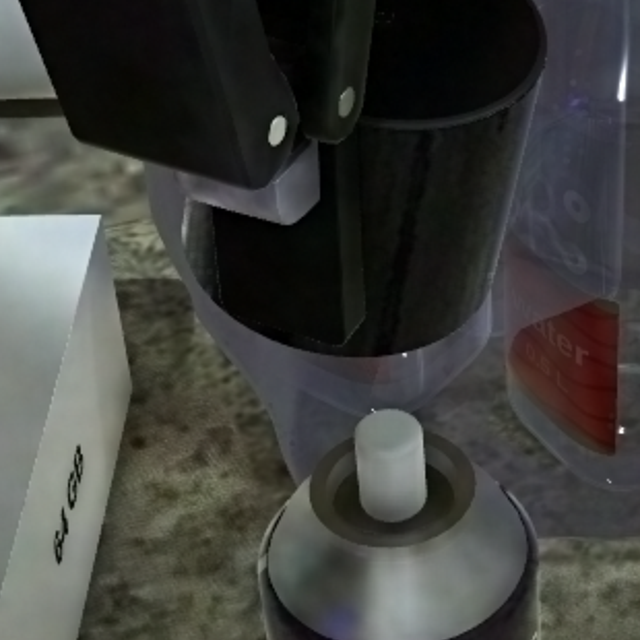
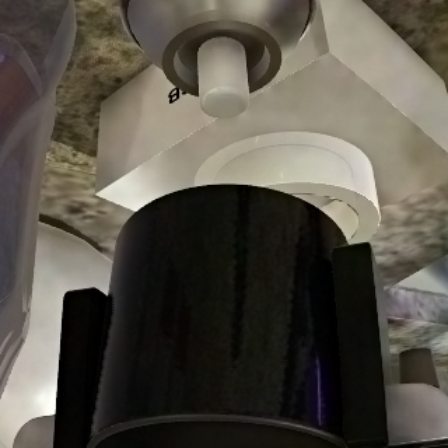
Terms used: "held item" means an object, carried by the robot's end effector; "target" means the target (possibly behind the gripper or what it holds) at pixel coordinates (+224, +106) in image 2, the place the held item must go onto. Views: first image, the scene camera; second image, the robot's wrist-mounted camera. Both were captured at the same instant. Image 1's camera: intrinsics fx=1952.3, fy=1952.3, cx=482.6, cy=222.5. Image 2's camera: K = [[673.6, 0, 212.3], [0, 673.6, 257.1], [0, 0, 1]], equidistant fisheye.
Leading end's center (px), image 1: [340, 243]
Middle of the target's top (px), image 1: [387, 428]
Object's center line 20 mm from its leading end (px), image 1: [356, 152]
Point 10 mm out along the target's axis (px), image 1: [384, 386]
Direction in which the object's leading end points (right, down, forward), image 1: [-0.18, 0.73, 0.66]
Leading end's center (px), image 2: [232, 263]
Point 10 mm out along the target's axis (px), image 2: [226, 140]
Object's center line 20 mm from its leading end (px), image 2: [228, 342]
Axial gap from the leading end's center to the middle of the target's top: 37 mm
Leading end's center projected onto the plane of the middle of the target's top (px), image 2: [225, 126]
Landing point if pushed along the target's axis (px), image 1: [354, 407]
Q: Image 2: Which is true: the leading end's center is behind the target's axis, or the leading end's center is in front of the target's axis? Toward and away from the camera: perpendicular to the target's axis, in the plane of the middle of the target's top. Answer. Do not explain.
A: Behind
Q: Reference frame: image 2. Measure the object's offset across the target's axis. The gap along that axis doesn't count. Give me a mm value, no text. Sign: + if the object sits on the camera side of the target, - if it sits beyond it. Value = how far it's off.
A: -8
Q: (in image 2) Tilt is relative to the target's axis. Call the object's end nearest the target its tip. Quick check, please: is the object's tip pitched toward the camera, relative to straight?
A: No
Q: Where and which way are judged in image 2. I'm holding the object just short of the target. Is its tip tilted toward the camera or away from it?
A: Away from the camera.
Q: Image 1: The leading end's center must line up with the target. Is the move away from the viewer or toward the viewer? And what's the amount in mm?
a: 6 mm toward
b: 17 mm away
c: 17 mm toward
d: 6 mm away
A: a
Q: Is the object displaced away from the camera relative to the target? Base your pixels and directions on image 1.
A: Yes
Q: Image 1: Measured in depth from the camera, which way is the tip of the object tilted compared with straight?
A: Away from the camera
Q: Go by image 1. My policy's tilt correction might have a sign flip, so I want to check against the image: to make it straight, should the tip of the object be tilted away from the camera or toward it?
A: The tip should be tilted toward the camera.
